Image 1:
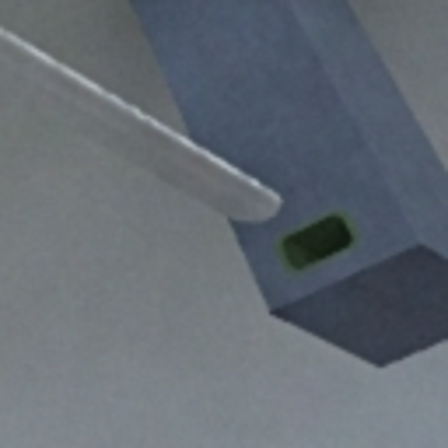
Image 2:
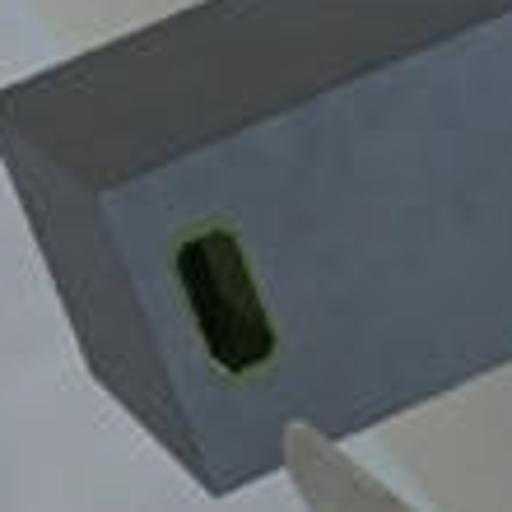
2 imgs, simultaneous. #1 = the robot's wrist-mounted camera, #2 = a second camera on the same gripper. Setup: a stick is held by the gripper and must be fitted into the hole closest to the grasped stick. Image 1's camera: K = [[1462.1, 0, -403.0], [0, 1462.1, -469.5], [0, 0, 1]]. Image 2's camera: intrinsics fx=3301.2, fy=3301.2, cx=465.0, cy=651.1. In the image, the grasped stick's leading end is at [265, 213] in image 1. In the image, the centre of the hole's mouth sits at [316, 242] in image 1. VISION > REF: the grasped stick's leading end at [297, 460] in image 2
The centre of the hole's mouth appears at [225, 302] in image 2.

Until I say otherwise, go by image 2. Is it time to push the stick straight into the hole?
Not yet. Twist the stick 4 degrees anticlockwise, as seen from its back end. Move the stick 2.6 mm to the right and 4.2 mm toward the top of the picture. Then push it straight in.

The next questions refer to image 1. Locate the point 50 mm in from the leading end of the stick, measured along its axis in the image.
[56, 90]

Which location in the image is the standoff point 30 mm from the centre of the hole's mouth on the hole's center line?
[212, 183]

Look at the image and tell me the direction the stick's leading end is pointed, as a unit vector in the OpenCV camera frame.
[0.71, 0.51, 0.48]

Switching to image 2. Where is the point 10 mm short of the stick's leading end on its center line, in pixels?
[349, 504]

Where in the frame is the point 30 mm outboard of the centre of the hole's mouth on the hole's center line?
[363, 414]

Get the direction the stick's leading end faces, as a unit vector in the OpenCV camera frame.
[-0.36, -0.32, 0.88]

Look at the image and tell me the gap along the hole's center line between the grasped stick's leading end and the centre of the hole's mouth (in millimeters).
24.5 mm

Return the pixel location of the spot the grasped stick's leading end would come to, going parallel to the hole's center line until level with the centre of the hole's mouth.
[191, 365]

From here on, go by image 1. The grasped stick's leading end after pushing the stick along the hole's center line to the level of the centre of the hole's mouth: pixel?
[349, 260]
